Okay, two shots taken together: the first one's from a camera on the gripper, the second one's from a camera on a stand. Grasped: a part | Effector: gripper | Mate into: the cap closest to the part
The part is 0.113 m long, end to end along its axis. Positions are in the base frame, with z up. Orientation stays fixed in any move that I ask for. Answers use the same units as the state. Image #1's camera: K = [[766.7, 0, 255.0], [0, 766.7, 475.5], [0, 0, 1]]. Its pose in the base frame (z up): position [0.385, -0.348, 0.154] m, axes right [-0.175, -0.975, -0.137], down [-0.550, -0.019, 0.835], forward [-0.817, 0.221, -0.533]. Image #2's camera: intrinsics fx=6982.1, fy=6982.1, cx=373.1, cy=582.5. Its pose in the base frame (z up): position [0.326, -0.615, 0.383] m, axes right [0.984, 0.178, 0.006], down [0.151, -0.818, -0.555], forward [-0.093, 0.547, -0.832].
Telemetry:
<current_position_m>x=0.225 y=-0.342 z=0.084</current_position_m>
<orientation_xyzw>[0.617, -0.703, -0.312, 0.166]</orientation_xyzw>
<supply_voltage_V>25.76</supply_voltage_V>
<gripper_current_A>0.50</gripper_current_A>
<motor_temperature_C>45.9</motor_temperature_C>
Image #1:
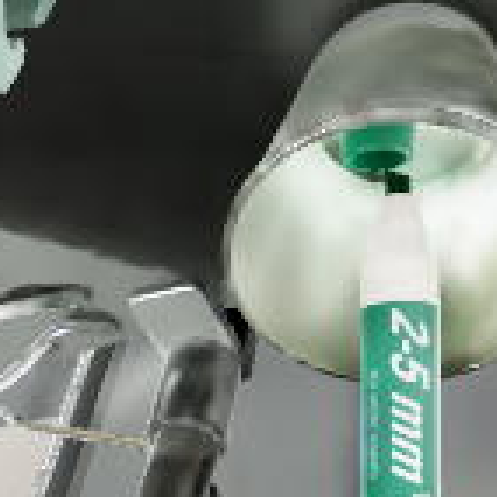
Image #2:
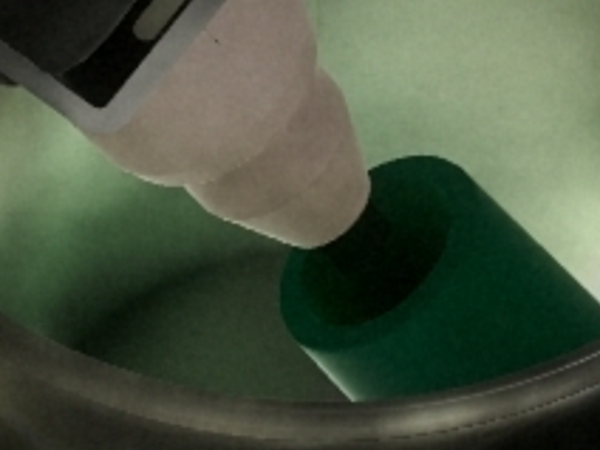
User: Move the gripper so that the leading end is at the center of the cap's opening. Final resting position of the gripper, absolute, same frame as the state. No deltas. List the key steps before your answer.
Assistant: Now at x=0.225 y=-0.342 z=0.084
Move by x=-0.001 y=0.004 z=-0.005
x: 0.225 - 0.001 = 0.224
y: -0.342 + 0.004 = -0.338
z: 0.084 - 0.005 = 0.079
Final answer: x=0.224 y=-0.338 z=0.079
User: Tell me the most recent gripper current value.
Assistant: 0.50 A
